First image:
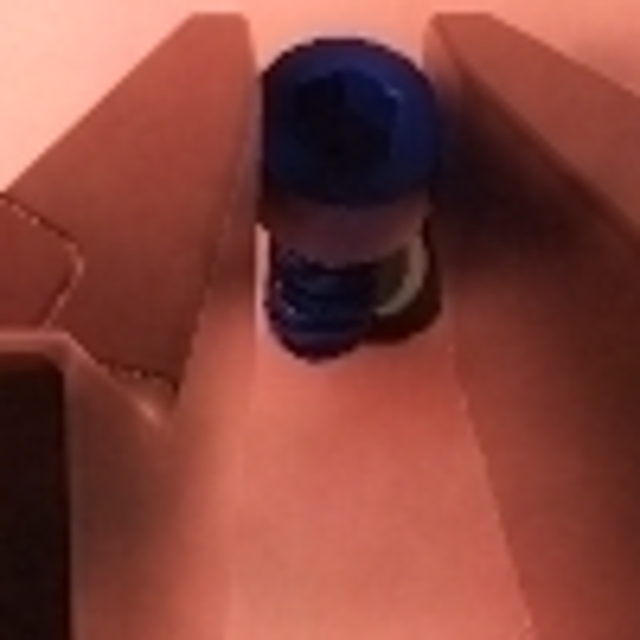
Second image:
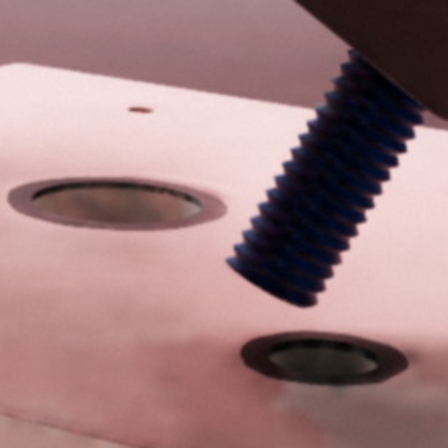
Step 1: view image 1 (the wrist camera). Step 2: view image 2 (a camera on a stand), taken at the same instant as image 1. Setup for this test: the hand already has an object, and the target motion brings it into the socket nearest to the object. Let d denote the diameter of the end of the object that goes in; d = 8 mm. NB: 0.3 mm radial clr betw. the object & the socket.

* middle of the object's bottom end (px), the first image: (316, 311)
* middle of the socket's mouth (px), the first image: (370, 259)
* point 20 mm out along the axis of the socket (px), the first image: (406, 258)
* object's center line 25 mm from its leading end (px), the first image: (342, 140)
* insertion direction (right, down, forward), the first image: [0.01, 0.20, 0.98]
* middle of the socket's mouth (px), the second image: (323, 356)
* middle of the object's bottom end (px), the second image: (269, 284)
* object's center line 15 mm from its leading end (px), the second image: (365, 121)
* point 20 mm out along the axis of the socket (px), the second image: (342, 103)
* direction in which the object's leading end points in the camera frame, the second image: [-0.50, 0.86, 0.09]
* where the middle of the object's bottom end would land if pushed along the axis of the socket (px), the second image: (266, 337)
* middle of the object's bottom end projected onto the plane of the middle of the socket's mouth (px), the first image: (311, 309)
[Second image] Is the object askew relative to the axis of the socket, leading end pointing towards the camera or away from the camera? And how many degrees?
towards, 5 degrees
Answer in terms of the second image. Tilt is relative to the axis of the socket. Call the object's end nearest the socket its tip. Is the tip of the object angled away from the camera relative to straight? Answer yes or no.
no
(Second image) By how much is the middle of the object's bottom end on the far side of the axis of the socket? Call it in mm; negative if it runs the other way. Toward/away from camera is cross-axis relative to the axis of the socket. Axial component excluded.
3.9
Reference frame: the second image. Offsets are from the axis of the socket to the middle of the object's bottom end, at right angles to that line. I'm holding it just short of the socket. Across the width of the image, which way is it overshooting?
To the left.
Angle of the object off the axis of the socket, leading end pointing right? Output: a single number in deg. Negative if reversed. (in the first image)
0
